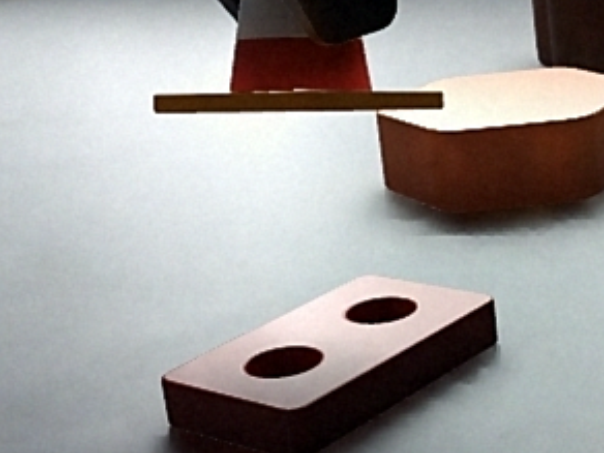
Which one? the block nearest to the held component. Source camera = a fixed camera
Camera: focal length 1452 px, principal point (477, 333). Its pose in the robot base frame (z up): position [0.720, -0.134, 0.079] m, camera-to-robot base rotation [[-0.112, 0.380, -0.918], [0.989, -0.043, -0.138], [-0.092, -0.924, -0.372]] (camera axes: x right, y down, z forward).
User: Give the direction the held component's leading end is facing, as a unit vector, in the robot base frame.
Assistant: [0.23, -0.05, -0.97]
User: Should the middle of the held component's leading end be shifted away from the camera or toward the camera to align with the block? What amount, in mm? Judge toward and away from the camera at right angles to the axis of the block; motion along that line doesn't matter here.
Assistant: toward, 7 mm
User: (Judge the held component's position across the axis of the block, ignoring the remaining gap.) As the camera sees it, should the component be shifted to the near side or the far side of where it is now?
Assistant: the near side
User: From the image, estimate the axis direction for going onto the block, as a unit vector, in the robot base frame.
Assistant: [0.00, 0.00, -1.00]
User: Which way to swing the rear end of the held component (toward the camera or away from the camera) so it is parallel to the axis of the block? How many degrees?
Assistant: toward, 12.3°
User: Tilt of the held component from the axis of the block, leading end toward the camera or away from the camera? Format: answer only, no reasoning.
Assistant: toward
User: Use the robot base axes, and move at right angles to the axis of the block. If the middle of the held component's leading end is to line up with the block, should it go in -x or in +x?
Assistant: +x
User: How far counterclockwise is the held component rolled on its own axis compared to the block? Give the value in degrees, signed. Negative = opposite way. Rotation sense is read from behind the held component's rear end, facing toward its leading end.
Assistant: 4.0
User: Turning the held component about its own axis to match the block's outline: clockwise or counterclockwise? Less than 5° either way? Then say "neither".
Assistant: neither
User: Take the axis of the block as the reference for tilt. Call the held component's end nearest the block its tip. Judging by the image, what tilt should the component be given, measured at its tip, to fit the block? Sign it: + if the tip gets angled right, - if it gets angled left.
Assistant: 6.2°
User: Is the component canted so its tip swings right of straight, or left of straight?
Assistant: Left
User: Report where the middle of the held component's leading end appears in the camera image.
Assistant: (301, 111)
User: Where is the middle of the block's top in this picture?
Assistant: (333, 334)
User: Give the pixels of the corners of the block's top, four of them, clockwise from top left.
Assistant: (152, 378), (362, 272), (499, 294), (296, 413)
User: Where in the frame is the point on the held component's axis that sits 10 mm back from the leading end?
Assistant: (299, 35)
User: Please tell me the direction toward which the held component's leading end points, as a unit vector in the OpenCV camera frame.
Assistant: [0.01, 0.99, 0.15]
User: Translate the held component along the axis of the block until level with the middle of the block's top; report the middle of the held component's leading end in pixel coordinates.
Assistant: (330, 317)
